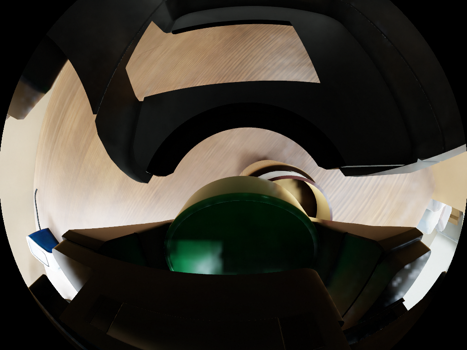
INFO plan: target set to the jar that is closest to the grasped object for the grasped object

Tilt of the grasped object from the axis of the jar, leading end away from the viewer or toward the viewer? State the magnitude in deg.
Toward, 6°

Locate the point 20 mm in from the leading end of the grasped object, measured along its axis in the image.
(241, 267)

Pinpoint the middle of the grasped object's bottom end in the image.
(242, 239)

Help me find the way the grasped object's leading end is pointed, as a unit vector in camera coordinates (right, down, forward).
[0.05, -0.24, 0.97]

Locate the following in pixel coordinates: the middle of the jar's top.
(285, 228)

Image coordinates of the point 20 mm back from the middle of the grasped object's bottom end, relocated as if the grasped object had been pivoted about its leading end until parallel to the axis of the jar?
(240, 264)

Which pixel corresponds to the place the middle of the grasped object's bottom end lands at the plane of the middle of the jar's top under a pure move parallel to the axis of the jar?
(242, 234)

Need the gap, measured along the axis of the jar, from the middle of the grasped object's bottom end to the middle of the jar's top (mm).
5.8 mm

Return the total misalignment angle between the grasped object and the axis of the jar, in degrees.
6°
